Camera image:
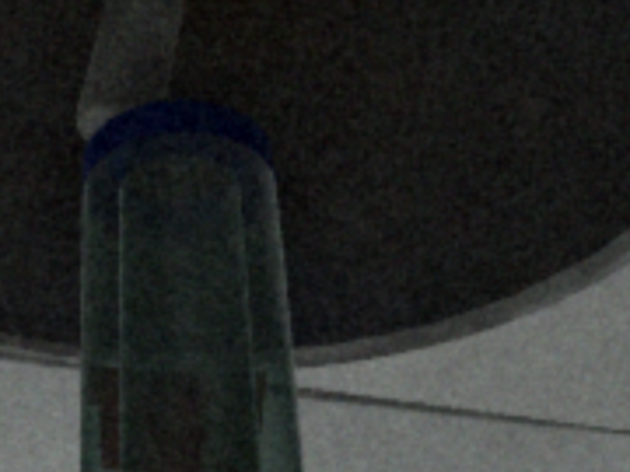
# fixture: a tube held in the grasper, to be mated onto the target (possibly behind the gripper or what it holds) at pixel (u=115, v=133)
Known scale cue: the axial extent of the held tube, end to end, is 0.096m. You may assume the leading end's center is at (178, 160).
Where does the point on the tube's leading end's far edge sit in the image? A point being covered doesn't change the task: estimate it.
(165, 214)

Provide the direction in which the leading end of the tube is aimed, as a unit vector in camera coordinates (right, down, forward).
[-0.02, -0.88, 0.47]

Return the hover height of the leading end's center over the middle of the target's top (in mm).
3.0

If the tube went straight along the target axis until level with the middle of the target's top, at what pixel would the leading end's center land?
(180, 145)

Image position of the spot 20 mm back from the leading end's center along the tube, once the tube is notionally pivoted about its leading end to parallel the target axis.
(157, 274)

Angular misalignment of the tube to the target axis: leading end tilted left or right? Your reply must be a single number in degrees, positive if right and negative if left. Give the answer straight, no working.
-9.9

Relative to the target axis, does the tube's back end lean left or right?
right

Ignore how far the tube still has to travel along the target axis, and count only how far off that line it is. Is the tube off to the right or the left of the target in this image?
The right

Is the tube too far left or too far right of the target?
right

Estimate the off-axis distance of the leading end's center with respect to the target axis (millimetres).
9.9
